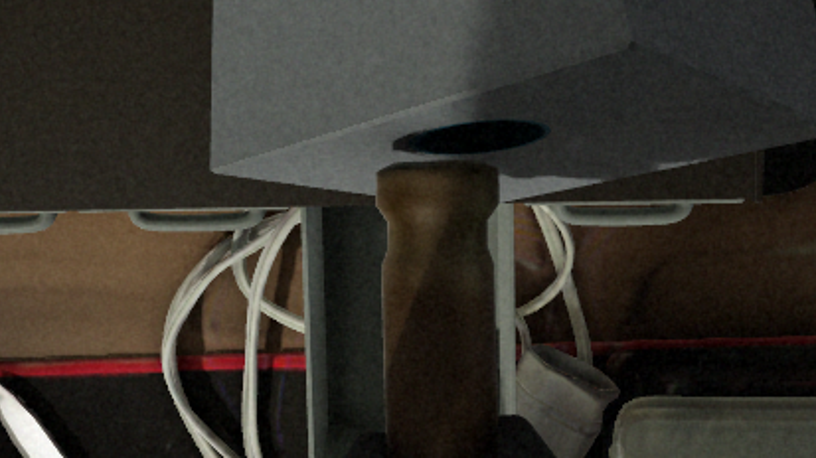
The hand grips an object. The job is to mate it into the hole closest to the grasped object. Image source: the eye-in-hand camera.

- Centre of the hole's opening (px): (478, 138)
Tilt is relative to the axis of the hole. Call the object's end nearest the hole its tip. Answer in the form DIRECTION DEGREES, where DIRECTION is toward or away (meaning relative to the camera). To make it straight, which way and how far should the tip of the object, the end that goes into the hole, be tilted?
away 11
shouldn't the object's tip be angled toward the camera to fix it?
no
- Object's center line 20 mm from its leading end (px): (446, 334)
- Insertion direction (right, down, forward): [-0.06, -0.93, 0.35]
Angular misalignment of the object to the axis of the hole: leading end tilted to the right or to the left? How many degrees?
1 deg right
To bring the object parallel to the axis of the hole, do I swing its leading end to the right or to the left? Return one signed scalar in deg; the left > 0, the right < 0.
1
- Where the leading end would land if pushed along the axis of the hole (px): (434, 137)
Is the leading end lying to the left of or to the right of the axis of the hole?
Left
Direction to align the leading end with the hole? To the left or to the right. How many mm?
5.3 mm right
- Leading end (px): (436, 160)
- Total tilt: 11 deg
